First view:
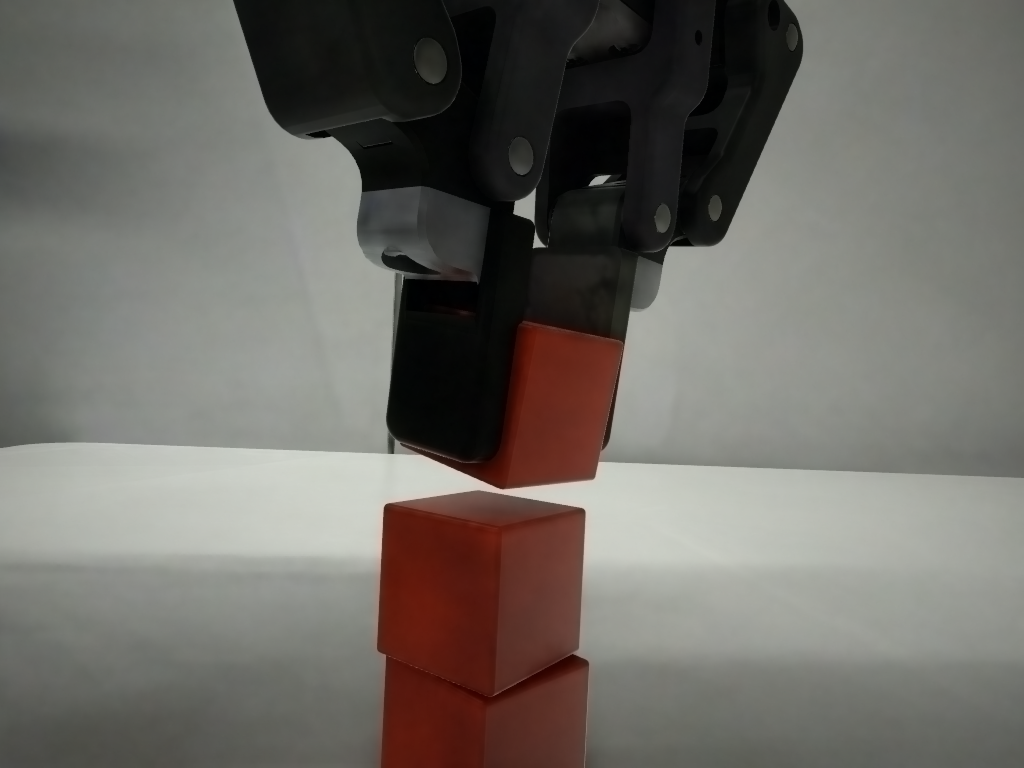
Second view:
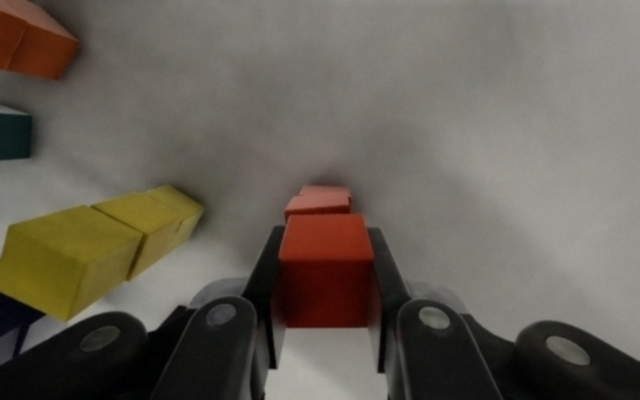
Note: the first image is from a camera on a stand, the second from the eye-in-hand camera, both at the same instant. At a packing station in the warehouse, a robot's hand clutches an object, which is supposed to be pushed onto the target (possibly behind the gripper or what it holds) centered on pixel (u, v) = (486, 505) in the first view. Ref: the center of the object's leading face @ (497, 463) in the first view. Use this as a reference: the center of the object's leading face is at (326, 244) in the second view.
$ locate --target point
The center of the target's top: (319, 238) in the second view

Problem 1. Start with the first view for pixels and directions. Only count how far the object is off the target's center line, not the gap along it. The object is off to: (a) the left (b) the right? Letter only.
b
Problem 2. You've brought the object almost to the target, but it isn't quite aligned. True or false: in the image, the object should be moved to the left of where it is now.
True
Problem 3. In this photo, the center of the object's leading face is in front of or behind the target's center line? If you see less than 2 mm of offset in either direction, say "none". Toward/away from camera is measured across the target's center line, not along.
Behind
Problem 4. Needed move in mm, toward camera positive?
2.5 mm
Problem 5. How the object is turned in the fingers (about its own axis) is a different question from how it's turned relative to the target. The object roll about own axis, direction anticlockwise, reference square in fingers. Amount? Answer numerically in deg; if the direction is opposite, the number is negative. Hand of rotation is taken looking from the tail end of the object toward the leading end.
2
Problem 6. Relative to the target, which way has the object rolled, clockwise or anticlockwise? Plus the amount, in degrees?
Clockwise, 4°
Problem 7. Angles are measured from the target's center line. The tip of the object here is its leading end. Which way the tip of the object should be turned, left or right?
It should be turned to the right.
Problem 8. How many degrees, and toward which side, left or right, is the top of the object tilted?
8 degrees, right
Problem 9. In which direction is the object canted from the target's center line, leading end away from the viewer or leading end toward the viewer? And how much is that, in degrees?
Away, 6°
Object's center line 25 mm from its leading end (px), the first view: (525, 325)
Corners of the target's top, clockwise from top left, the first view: (380, 502), (477, 488), (588, 507), (499, 528)
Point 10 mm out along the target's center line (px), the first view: (489, 448)
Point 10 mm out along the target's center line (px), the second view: (318, 249)
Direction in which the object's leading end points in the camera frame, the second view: [0.03, -0.41, 0.91]
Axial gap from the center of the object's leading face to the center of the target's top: 7.1 mm
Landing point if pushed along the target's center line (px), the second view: (327, 237)
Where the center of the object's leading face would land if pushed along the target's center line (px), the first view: (495, 503)
